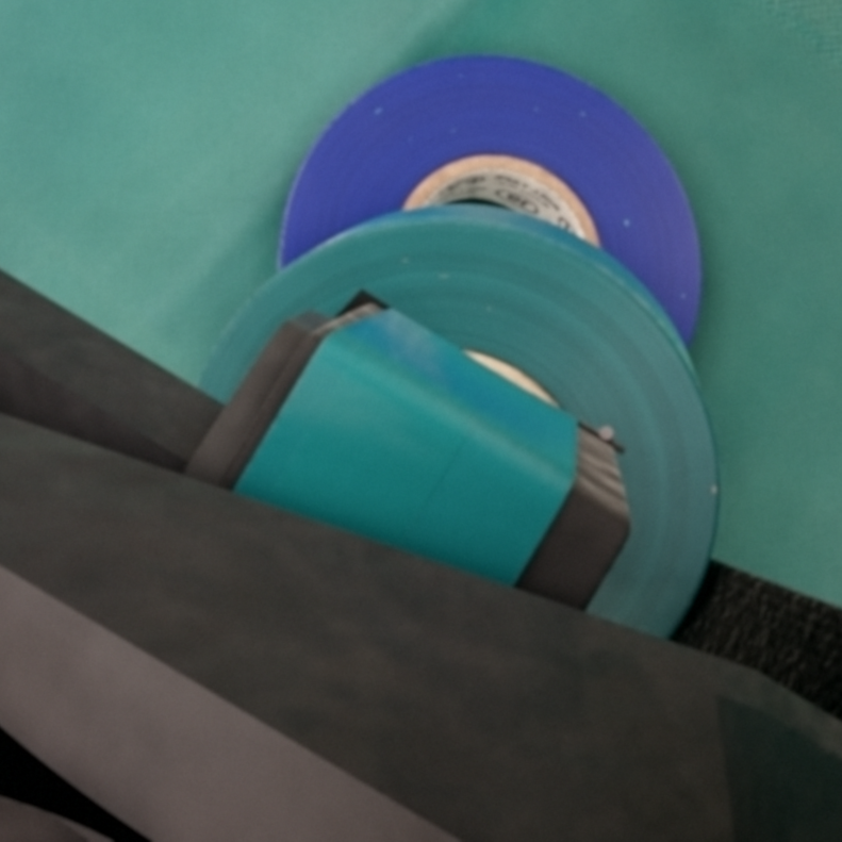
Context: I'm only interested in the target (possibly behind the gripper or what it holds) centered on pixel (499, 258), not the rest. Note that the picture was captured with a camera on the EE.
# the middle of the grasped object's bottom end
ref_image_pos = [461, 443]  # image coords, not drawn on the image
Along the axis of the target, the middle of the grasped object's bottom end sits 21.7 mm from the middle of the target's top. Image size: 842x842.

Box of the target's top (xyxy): [283, 53, 701, 473]
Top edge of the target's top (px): [497, 52]
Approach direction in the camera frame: [-0.19, 0.18, 0.97]
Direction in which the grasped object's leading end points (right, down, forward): [0.12, -0.19, 0.97]
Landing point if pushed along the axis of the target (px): [436, 449]
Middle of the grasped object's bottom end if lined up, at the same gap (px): [530, 228]
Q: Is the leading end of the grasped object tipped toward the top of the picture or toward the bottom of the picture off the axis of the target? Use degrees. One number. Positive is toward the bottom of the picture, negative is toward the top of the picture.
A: -21
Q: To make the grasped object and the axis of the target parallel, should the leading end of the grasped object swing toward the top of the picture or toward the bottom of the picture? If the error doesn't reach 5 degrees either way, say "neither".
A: Down
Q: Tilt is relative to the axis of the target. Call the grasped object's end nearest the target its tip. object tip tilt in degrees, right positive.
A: 17
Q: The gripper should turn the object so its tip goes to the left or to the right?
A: So the tip goes to the left.
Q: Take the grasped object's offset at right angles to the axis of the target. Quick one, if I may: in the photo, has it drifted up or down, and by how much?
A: Down, 32.8 mm
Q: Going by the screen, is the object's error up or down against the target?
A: The error is down on the screen.
